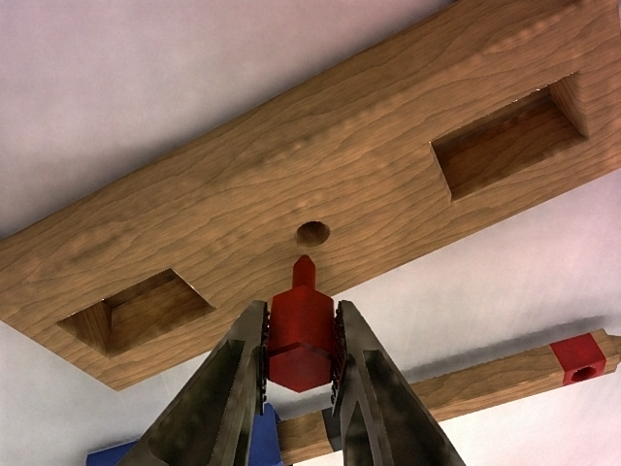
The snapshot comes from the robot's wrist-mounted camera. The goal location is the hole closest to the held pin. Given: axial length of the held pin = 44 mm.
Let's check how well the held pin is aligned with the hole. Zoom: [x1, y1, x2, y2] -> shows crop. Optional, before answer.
[240, 190, 390, 340]
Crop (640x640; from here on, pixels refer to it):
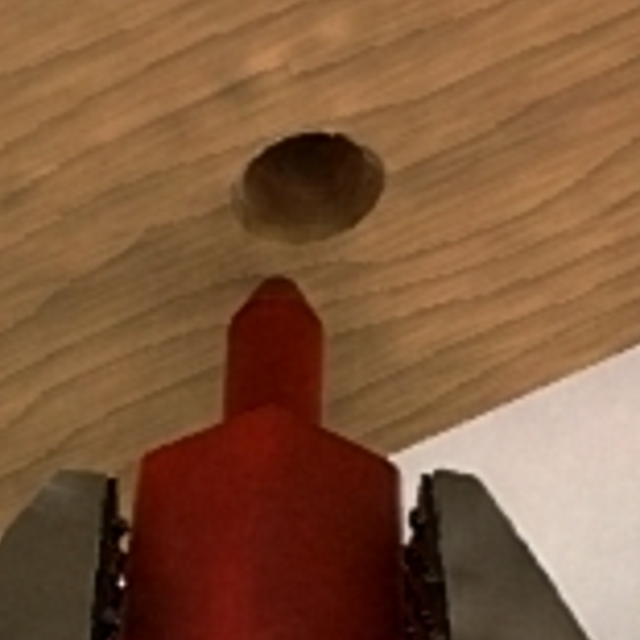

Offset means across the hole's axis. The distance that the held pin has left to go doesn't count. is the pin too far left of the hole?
yes

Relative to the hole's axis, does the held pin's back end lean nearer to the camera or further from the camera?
nearer

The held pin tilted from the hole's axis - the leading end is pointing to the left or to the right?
right

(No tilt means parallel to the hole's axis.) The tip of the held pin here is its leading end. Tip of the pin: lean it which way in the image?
Left

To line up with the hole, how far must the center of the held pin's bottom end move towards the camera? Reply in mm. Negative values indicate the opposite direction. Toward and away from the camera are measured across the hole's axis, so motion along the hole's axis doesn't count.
8.0
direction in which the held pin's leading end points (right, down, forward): [0.02, -0.60, 0.80]
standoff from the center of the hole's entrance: 1.4 mm
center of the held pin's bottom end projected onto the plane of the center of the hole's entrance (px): (274, 277)
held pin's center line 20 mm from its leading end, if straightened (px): (331, 511)
